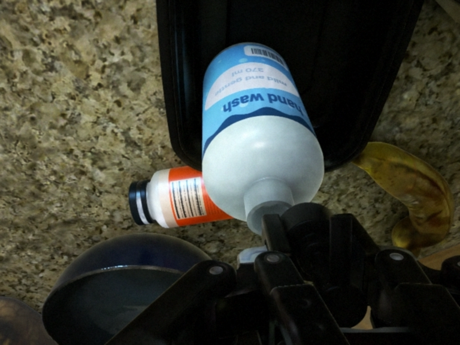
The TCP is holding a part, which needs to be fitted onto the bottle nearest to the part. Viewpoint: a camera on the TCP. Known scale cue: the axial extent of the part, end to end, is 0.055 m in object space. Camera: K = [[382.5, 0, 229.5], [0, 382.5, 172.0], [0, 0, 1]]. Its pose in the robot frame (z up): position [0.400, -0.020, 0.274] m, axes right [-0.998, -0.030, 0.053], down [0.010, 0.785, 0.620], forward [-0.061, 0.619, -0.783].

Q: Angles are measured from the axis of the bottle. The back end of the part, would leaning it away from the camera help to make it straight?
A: Yes
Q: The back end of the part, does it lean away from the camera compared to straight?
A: No
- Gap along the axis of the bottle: 13 mm
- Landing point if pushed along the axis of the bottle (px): [301, 210]
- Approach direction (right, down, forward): [-0.05, -0.62, 0.78]
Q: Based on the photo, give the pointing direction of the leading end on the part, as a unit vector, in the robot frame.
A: [-0.06, 0.37, -0.93]
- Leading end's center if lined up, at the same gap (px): [275, 239]
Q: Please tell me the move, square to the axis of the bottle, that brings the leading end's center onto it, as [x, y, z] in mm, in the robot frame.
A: [13.1, 5.3, 0.0]
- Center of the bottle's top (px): [271, 219]
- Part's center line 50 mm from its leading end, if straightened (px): [338, 340]
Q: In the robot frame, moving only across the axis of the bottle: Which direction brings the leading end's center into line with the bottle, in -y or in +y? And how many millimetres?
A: +y, 5 mm
